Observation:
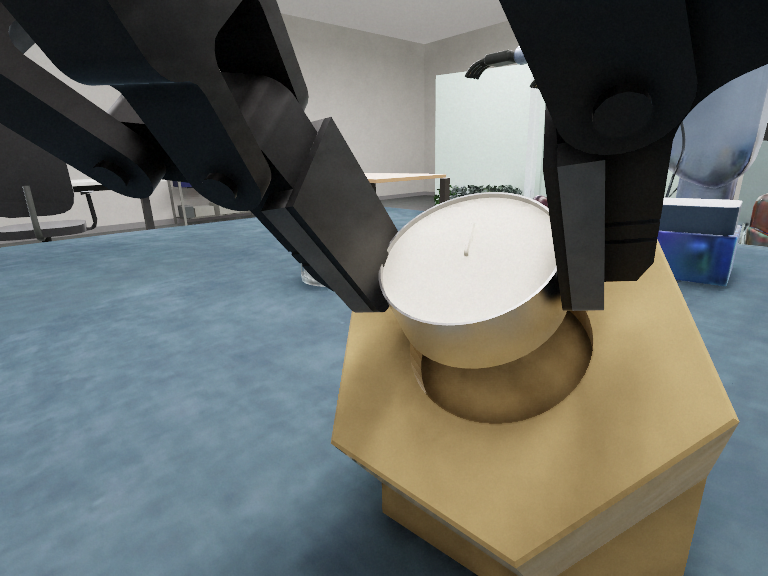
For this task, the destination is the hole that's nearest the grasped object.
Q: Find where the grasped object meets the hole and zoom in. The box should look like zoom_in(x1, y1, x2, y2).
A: zoom_in(320, 130, 680, 490)
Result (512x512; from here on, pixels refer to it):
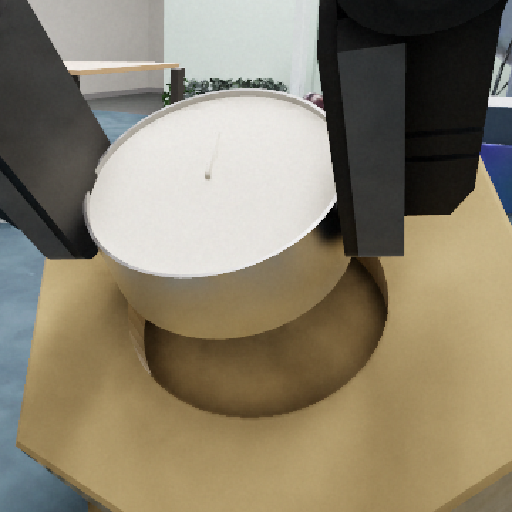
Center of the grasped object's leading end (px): (227, 238)
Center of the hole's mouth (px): (247, 294)
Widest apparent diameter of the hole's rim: 262 px
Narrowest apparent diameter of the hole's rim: 219 px
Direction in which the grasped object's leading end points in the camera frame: [0.36, 0.66, 0.67]
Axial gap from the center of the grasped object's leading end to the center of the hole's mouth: 0.0065 m
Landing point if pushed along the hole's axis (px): (235, 261)
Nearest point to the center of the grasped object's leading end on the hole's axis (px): (240, 271)

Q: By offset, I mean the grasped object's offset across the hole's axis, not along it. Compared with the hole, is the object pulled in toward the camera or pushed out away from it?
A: Pushed out

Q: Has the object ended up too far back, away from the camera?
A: Yes

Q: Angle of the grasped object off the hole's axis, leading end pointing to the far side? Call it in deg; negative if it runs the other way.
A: -4

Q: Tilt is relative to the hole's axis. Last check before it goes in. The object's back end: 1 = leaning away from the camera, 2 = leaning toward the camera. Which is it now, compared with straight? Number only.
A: 1
